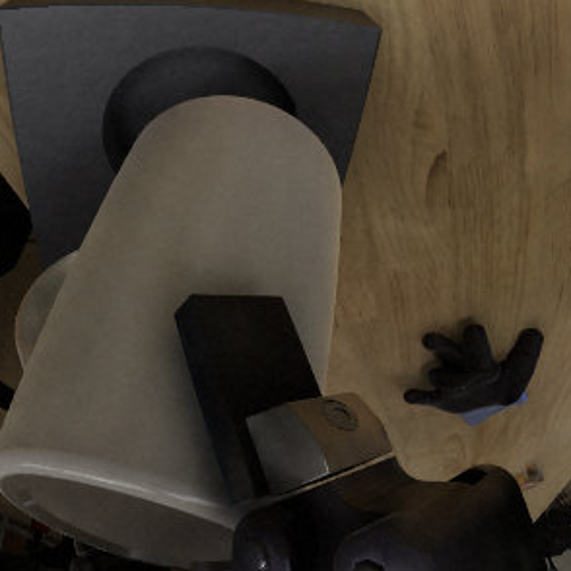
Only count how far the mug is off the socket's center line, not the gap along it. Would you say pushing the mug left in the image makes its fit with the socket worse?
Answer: No

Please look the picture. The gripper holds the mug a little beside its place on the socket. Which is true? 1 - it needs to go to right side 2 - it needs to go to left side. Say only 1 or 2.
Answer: 2

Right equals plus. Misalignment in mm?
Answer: 13.6 mm

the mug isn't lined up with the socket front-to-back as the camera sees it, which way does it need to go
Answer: forward, toward the camera

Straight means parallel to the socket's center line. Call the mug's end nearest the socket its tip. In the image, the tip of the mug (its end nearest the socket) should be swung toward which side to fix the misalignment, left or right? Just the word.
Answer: left

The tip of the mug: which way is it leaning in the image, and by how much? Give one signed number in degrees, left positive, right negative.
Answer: -9°

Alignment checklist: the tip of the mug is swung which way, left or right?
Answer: right
